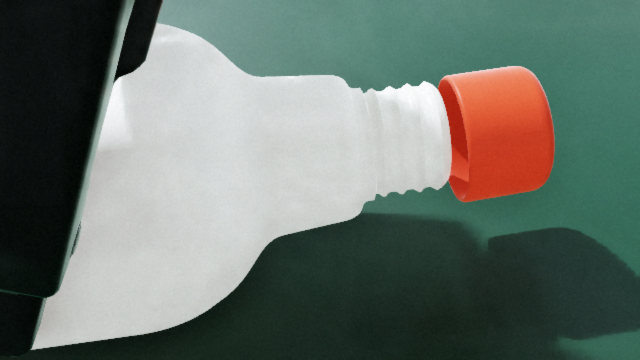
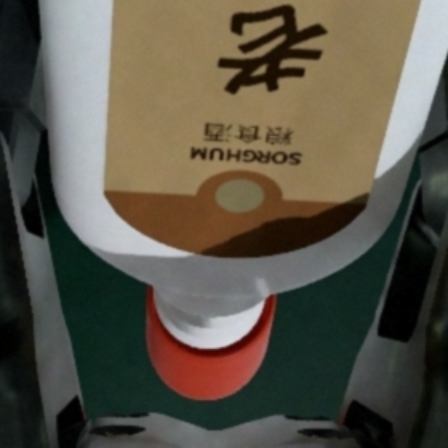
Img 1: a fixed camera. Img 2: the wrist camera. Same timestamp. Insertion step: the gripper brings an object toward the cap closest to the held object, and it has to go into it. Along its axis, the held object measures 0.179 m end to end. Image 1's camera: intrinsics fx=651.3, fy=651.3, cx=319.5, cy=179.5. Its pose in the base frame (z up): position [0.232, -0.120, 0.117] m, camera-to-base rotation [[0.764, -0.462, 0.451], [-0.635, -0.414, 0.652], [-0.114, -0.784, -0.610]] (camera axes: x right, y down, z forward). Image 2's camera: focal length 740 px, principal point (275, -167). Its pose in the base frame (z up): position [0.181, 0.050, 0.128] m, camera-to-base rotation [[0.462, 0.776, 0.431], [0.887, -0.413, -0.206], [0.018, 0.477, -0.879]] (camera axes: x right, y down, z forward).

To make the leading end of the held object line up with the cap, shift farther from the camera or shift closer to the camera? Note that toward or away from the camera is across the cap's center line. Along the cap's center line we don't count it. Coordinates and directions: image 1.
farther
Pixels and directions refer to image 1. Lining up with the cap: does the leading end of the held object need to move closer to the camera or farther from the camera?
farther
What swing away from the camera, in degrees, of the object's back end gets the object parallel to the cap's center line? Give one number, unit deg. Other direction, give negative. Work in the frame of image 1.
1
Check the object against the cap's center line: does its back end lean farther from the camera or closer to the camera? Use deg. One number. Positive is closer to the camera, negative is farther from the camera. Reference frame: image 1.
1
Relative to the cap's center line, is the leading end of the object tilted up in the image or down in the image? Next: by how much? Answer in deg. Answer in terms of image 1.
down, 1°
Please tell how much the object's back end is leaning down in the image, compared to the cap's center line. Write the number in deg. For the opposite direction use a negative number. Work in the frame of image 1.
-1
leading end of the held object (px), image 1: (438, 134)
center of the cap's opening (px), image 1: (451, 139)
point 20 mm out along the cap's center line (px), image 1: (365, 153)
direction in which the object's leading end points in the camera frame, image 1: [0.99, -0.13, 0.03]
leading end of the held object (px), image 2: (209, 292)
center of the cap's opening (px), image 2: (212, 289)
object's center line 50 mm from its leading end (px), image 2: (226, 145)
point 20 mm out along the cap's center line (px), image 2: (218, 235)
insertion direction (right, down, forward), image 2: [-0.11, 0.87, 0.47]
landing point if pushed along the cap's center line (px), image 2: (208, 300)
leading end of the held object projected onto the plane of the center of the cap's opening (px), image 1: (452, 132)
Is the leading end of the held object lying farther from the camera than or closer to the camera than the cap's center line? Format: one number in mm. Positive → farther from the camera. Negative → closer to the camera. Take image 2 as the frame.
-2.4
